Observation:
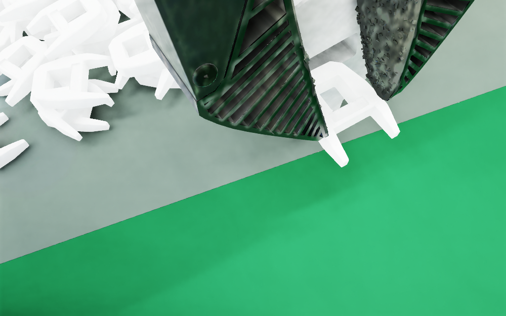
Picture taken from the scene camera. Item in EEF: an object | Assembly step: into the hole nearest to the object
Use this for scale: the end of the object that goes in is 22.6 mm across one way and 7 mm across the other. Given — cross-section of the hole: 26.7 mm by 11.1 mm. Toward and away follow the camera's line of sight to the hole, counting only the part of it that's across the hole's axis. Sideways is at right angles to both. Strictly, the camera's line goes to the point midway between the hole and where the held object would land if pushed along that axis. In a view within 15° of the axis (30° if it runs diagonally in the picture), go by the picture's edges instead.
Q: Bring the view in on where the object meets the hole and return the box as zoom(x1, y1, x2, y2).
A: zoom(200, 20, 400, 220)
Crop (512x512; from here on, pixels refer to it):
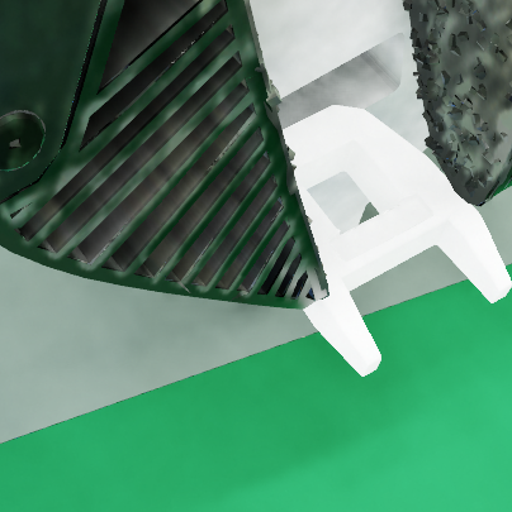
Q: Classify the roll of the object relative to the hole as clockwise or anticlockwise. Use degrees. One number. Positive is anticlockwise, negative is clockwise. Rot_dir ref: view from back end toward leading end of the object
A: -7.4
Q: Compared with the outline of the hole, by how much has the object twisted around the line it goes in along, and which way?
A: Clockwise, 7.4°.
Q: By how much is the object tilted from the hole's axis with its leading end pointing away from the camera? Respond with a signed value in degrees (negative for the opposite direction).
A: -6.8
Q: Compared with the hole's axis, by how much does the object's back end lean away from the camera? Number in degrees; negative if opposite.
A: +6.8
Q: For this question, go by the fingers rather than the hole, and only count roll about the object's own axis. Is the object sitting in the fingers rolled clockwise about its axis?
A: yes
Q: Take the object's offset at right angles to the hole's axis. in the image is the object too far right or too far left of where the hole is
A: too far left
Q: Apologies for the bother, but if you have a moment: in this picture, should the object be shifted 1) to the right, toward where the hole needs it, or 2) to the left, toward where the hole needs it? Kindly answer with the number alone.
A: 1
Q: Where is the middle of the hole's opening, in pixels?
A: (313, 109)
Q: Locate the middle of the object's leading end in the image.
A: (291, 136)
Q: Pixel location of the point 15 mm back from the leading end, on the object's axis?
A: (364, 227)
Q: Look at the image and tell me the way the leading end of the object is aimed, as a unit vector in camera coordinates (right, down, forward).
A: [-0.52, -0.78, 0.35]
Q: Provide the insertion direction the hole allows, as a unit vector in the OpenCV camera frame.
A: [-0.50, -0.73, 0.46]
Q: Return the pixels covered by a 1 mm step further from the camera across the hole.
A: 4.2
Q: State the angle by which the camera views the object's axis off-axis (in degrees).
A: 65.8°
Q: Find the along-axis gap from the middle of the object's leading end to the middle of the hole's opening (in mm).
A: 2.0 mm
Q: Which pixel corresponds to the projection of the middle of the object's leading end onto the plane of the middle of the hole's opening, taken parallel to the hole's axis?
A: (282, 126)
